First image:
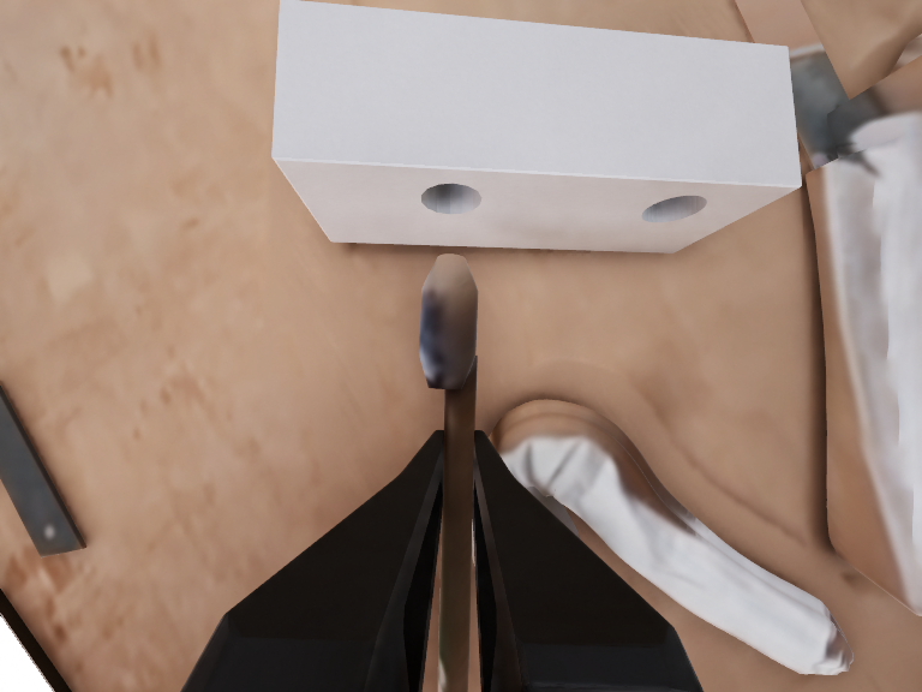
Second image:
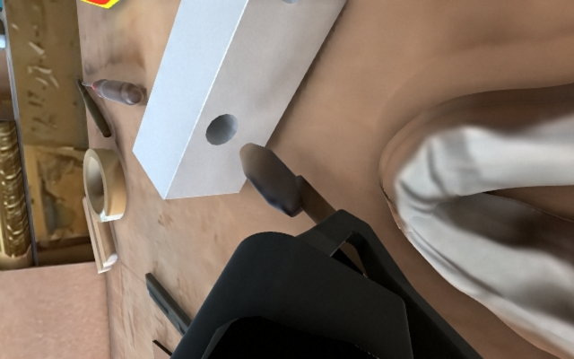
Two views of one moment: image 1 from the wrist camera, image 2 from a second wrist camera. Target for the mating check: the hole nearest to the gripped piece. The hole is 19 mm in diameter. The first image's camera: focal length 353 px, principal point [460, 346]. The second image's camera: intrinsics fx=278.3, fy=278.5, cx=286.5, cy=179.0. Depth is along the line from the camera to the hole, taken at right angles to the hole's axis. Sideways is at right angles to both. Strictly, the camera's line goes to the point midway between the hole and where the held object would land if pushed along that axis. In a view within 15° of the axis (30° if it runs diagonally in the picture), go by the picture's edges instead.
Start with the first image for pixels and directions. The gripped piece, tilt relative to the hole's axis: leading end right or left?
right

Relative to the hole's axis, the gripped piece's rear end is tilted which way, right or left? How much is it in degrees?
left, 2°

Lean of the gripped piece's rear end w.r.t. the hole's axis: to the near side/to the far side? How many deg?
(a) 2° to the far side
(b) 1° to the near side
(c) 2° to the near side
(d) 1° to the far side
a

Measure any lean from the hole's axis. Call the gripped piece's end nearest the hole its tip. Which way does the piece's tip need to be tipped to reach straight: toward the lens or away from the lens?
Away from the lens, by 2°.

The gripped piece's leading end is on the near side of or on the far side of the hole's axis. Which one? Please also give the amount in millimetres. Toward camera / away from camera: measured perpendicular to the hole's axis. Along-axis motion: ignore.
far side, 3.7 mm

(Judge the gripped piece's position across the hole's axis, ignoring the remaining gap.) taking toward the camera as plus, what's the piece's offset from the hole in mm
-3.7 mm

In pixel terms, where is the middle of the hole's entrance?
[451, 200]

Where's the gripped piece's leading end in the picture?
[451, 258]

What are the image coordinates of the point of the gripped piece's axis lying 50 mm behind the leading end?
[446, 417]

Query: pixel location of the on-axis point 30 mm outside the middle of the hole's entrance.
[451, 294]

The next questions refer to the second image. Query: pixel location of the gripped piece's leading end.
[246, 149]

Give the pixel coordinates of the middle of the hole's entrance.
[222, 130]

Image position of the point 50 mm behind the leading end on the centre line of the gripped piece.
[313, 222]

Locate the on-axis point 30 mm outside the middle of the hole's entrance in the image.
[255, 165]

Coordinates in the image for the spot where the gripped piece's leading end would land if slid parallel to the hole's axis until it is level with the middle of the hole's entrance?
[228, 130]

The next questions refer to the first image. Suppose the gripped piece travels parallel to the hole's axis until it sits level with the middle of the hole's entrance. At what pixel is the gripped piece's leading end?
[451, 205]

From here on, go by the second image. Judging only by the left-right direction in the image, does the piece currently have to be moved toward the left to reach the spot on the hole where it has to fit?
Yes

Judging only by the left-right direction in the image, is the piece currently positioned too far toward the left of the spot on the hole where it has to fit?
No
